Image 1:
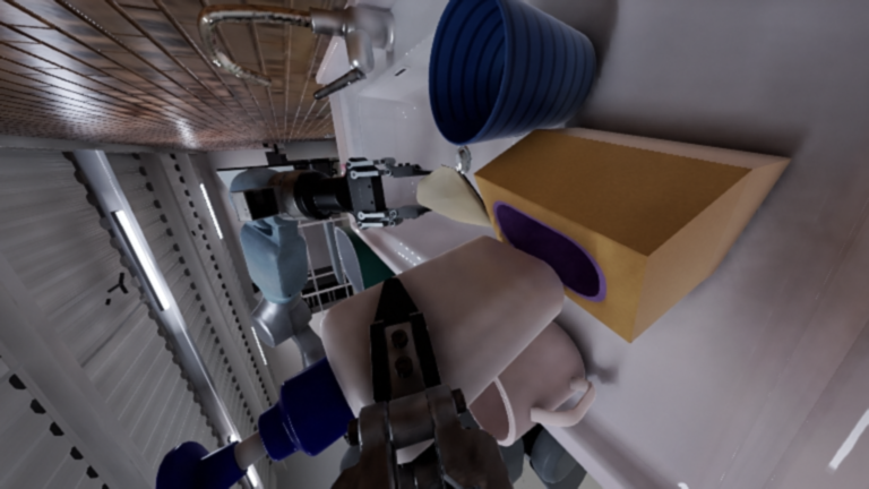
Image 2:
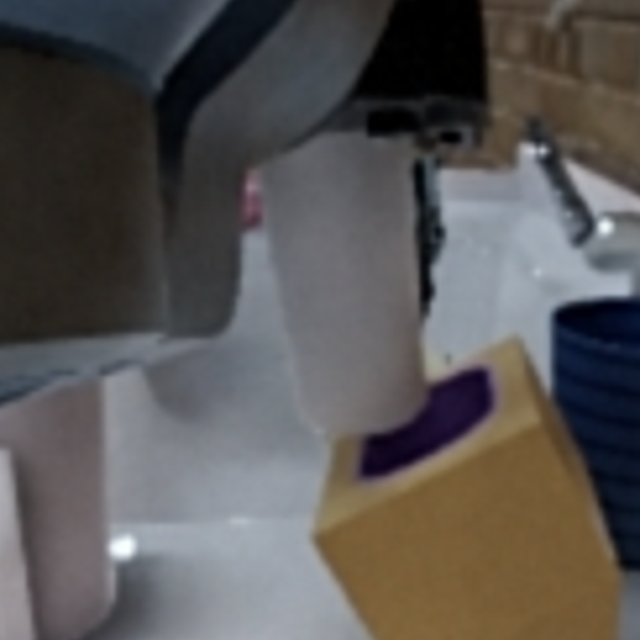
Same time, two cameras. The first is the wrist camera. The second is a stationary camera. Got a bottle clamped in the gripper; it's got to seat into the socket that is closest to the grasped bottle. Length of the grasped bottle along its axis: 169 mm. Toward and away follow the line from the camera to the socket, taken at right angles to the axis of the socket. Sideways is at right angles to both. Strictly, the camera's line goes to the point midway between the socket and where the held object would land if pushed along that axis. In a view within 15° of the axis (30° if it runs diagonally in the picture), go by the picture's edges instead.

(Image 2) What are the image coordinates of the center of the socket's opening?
x=426, y=418
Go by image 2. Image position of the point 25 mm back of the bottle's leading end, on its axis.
x=354, y=317
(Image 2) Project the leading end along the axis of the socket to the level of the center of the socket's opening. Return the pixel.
x=388, y=432
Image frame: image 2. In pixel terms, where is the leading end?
x=364, y=389
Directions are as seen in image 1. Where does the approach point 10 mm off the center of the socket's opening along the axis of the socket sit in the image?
x=526, y=257
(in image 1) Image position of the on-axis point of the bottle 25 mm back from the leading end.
x=487, y=289
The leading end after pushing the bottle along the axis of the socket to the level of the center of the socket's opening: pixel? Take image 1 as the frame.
x=534, y=256
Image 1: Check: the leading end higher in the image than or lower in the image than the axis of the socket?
lower
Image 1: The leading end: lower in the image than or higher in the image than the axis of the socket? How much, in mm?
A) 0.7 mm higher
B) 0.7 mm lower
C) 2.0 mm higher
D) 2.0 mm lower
D
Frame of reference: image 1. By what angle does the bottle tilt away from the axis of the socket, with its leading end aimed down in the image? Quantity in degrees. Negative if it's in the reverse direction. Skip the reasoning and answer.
3
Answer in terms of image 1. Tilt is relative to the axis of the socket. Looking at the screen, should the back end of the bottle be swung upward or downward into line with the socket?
downward
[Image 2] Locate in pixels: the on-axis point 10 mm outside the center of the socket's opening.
x=411, y=391
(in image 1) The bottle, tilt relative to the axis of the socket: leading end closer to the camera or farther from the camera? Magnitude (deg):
24° farther
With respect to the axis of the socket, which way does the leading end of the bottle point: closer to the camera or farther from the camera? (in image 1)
farther
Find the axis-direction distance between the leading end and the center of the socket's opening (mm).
15.8
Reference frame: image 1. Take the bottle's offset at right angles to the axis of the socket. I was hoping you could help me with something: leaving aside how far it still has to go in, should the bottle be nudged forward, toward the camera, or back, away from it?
forward
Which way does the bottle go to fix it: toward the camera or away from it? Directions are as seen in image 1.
Toward the camera, 16.0 mm.
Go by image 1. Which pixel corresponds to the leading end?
x=515, y=271
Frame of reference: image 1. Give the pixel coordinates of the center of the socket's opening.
x=539, y=247
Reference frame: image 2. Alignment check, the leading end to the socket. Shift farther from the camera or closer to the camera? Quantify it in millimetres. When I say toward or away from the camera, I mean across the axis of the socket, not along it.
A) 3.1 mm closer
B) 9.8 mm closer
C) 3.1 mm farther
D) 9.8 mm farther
B
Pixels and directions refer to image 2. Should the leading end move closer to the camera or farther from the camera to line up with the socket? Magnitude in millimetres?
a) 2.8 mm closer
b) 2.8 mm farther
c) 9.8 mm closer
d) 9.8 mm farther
c
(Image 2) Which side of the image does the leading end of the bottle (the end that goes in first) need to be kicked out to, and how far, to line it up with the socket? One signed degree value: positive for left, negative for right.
-19°
